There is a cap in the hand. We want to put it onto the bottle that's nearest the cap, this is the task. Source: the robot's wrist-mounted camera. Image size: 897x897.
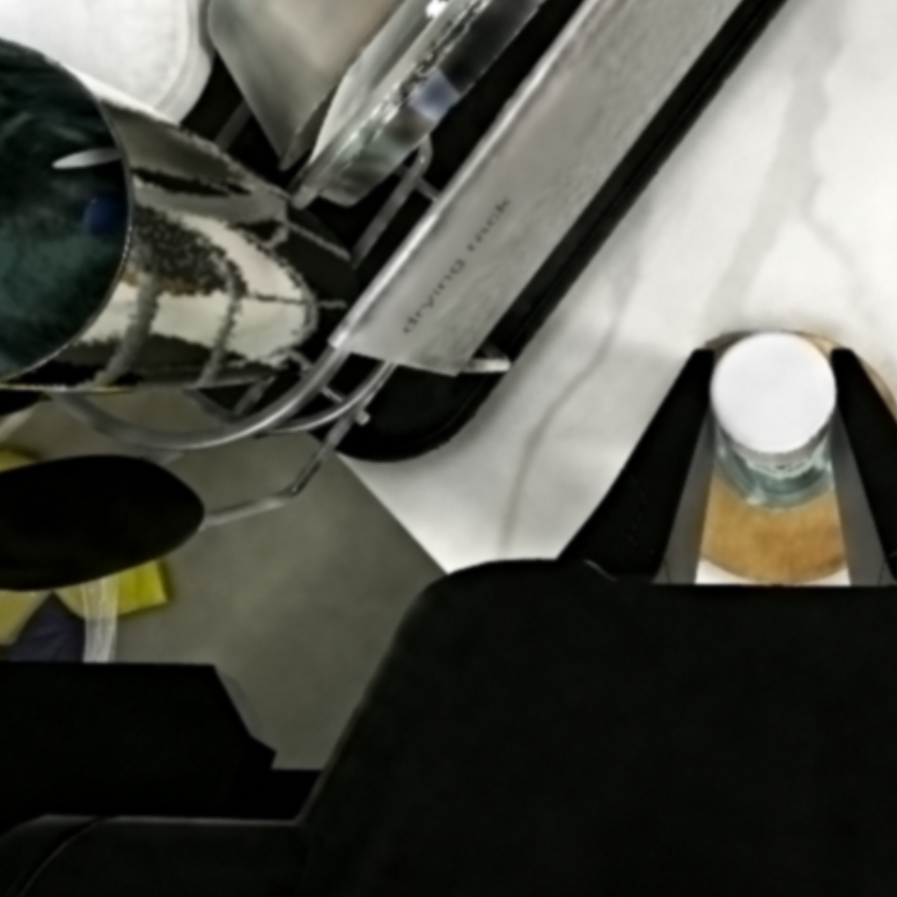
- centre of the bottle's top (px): x=779, y=435
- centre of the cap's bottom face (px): x=773, y=410
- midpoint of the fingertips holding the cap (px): x=763, y=366
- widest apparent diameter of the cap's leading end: 114 px
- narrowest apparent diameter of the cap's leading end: 111 px
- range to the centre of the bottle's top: 16.5 cm
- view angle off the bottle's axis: 1 degree
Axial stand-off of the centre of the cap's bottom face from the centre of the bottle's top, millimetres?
Unclear when looking along the axis: about 0 to 16 mm. A look from the side would settle it.
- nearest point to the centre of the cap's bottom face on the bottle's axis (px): x=779, y=434
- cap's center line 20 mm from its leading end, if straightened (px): x=771, y=405
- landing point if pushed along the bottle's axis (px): x=773, y=411
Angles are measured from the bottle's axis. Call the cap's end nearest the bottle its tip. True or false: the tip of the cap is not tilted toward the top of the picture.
True
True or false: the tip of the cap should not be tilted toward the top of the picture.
False
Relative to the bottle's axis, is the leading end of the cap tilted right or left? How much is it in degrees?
0 degrees
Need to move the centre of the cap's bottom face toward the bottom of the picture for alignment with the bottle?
yes
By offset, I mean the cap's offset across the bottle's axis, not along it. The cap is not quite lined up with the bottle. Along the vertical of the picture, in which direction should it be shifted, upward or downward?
Downward
